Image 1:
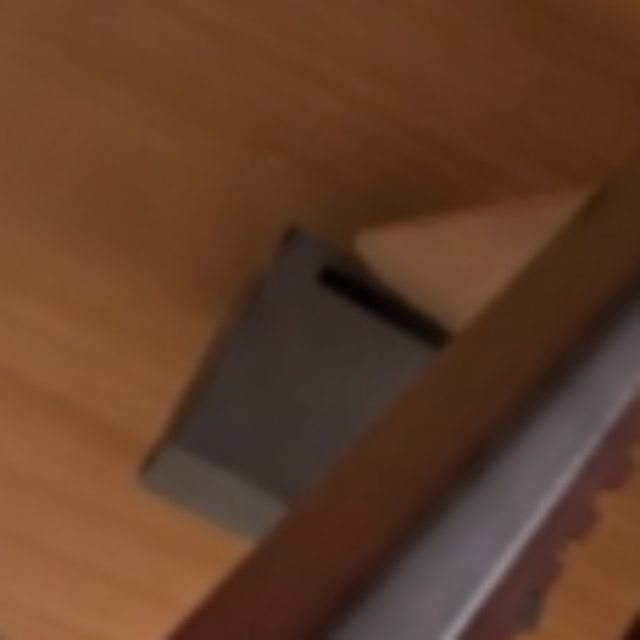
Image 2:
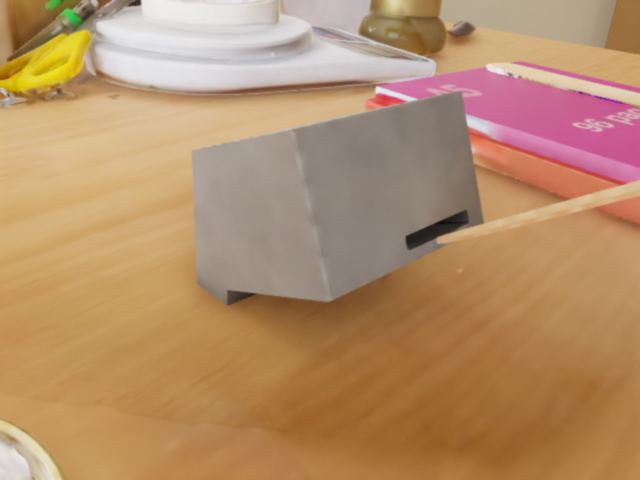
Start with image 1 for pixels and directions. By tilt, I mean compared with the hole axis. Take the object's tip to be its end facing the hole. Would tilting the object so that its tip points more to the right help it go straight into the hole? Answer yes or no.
yes

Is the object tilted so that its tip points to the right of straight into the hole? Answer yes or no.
no

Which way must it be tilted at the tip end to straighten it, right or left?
right

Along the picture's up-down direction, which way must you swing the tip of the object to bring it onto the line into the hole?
Downward

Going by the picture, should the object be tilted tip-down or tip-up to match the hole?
tip-down

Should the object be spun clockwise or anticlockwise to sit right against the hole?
anticlockwise

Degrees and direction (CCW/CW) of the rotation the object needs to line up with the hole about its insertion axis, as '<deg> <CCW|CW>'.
8.8 CCW

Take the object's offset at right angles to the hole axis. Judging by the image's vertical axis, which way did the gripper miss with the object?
Up

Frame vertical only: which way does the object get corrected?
Toward the bottom

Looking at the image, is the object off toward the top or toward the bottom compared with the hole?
It's off toward the top of the image.
